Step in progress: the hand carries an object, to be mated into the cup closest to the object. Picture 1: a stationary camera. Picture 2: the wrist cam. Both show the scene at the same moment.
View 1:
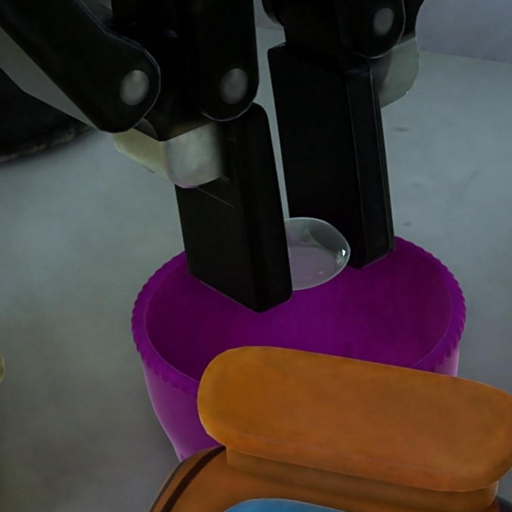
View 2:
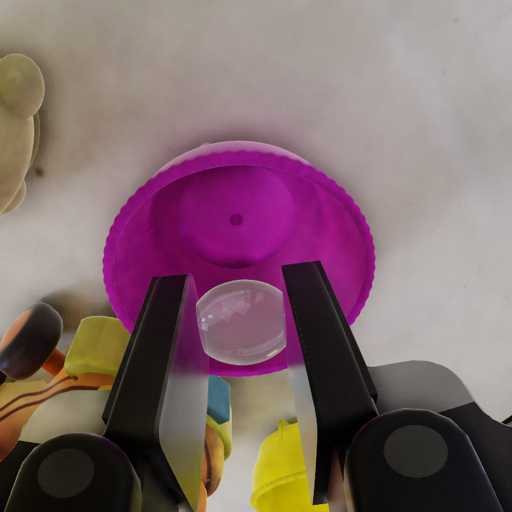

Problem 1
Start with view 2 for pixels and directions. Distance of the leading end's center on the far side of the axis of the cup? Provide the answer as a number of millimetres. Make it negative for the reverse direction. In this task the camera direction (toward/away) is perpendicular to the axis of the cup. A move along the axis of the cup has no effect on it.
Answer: 0

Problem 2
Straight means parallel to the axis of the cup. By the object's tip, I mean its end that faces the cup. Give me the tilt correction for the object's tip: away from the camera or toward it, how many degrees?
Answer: Toward the camera, 4°

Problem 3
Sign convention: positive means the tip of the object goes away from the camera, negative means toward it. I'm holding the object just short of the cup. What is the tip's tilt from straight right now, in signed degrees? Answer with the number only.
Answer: 4

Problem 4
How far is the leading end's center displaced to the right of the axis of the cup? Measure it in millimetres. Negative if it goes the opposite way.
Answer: 0
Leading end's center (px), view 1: (296, 267)
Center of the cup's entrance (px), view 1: (297, 305)
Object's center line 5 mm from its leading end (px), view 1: (293, 243)
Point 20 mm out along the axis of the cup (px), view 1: (292, 209)
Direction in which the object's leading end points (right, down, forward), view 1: [0.13, 0.88, 0.45]
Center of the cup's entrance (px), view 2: (240, 289)
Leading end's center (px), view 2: (243, 316)
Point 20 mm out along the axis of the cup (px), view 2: (246, 359)
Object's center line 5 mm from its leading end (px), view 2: (243, 332)
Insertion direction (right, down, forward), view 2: [-0.03, -0.41, 0.91]
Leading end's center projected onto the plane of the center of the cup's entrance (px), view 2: (241, 290)
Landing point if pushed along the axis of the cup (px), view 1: (298, 306)

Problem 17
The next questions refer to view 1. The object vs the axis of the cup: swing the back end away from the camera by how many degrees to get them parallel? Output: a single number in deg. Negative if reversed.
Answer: -2

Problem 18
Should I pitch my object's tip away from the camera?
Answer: Yes.
